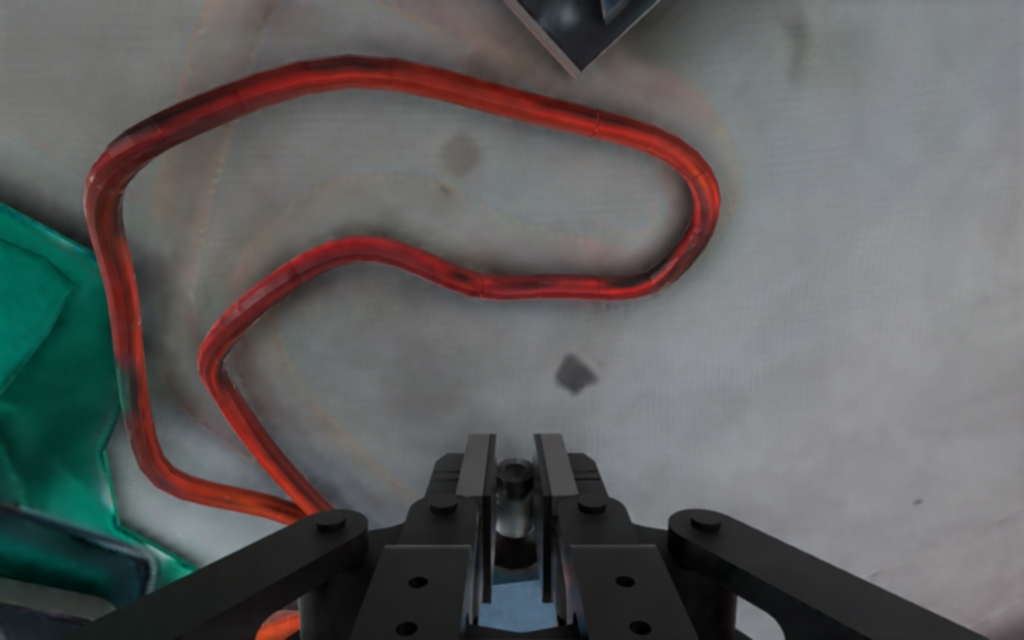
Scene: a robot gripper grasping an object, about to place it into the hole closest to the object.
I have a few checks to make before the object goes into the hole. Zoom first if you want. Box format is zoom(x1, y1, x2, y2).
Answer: zoom(440, 430, 620, 610)
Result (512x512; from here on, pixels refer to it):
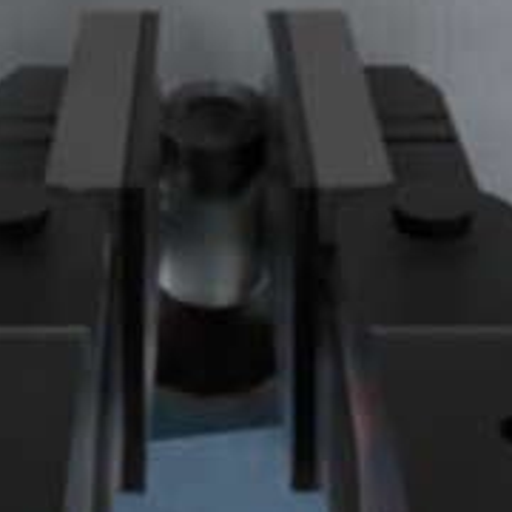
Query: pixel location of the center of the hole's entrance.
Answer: (210, 337)
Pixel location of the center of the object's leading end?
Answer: (212, 279)
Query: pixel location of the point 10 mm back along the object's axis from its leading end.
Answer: (213, 184)
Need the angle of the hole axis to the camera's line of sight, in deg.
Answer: 50°
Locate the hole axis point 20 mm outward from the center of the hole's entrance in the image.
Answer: (210, 137)
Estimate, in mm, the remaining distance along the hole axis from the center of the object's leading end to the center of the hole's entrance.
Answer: 2 mm
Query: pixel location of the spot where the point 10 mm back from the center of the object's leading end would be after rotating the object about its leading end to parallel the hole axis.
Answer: (212, 183)
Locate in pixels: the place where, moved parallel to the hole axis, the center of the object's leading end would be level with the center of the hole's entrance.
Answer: (212, 295)
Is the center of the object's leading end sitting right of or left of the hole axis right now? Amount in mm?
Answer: 0 mm
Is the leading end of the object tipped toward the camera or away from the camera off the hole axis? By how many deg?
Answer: away, 1°
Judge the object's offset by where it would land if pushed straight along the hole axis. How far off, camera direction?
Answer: 5 mm too far from the camera.
